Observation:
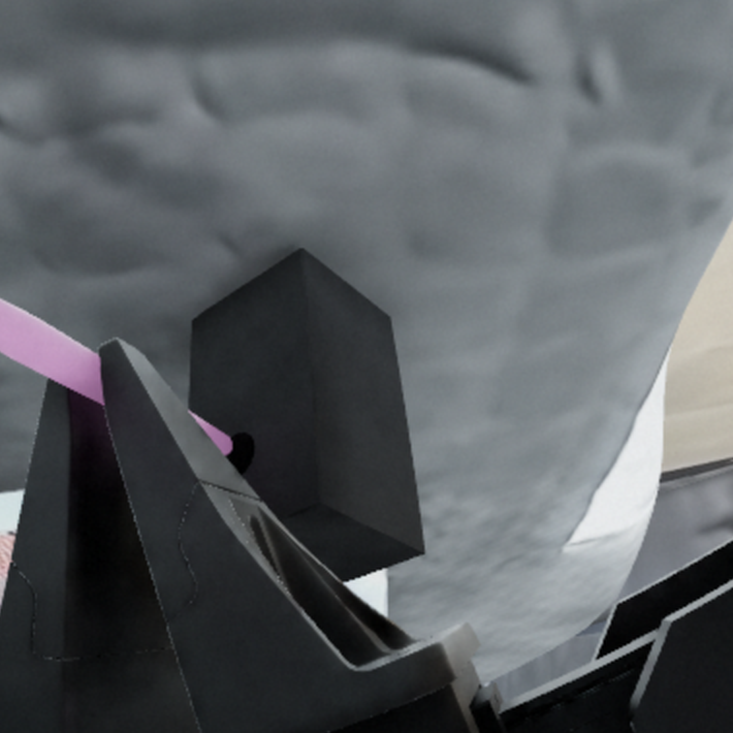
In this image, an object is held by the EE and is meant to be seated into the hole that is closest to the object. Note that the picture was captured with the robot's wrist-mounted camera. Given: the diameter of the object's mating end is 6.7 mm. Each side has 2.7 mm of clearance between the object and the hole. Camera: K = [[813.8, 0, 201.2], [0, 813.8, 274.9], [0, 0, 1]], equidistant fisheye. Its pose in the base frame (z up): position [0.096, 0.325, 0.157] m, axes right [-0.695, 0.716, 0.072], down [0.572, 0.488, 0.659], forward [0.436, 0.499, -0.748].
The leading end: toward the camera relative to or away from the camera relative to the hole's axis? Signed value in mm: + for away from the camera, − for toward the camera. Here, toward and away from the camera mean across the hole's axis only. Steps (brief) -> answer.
Leading end at (222, 446), hole at (235, 456)
Gap along the axis ≈ 2.0 mm
Pushed straight in, it lands at (228, 449)
Its miss has a component of 9.4 px away from the camera
Scale that way ≈ 2.65 px/mm
Offset = 9.4 / 2.65 = 3.5 mm
Final answer: 3.5

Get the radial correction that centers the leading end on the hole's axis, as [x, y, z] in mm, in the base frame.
[-1.8, 0.0, 3.1]

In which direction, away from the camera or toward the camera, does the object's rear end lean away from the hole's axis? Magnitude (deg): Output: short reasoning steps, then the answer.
If it were straight, the object would be seen about 53° from end-on
It's seen about 25° from end-on
Its rear end leans 53 - 25 = 28° toward the camera, so its leading end points away from the camera
Final answer: toward, 28 deg

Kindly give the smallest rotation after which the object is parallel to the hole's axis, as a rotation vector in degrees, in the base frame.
[21, 0, 18]

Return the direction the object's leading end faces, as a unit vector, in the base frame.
[0.31, 0.89, -0.35]

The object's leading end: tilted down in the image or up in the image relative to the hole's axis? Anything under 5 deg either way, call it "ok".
ok

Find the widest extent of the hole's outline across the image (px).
52 px

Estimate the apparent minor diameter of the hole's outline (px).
32 px

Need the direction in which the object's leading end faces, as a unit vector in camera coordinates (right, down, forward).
[0.40, 0.38, 0.84]

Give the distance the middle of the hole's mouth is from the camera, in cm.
19.0 cm

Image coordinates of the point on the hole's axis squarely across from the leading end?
(229, 453)
